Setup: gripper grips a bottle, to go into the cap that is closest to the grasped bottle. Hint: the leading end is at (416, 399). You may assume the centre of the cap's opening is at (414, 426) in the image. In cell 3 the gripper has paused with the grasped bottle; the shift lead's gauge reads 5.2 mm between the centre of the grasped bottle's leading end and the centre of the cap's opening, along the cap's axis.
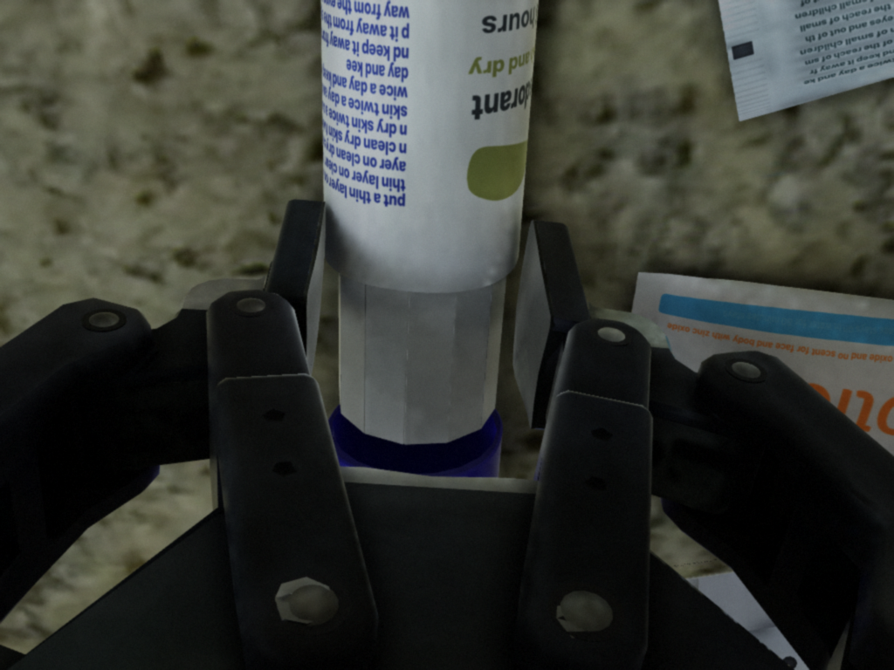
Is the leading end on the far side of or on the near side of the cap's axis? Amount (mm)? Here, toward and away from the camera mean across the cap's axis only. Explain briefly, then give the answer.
Leading end at (416, 399), cap at (414, 426)
Gap along the axis ≈ 5.2 mm
Pushed straight in, it lands at (416, 420)
Its miss has a component of 5.5 px to the far side
Scale that way ≈ 2.63 px/mm
Offset = 5.5 / 2.63 = 2.1 mm
Final answer: 2.1 mm to the far side
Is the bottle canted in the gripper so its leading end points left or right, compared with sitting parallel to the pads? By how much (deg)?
4° right
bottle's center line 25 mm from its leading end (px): (420, 291)
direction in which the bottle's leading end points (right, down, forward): [-0.04, 0.88, 0.48]
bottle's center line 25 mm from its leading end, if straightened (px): (418, 290)
